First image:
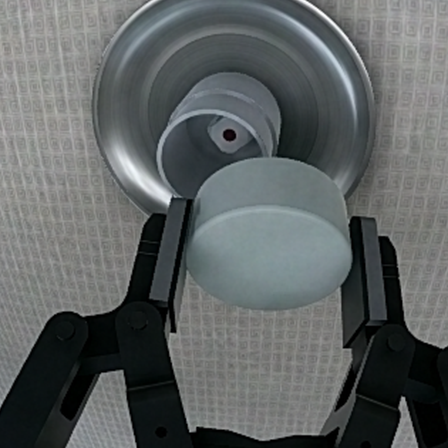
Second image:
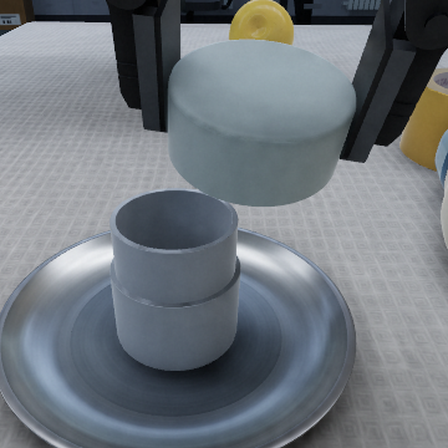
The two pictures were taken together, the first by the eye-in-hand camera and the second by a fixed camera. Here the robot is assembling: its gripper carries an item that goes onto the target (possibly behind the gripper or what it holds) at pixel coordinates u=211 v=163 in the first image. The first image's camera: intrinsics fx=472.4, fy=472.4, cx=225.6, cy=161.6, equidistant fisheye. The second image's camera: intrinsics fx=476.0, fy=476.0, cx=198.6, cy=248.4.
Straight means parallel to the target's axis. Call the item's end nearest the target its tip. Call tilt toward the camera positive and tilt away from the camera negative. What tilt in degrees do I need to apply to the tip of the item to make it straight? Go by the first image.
-14°

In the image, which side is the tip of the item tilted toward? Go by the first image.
Left

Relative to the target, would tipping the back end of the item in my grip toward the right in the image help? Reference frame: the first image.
No

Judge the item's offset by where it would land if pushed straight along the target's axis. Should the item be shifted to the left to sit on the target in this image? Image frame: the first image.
Yes

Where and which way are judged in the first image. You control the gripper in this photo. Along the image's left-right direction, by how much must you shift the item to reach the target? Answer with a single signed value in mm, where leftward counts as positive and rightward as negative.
+26 mm
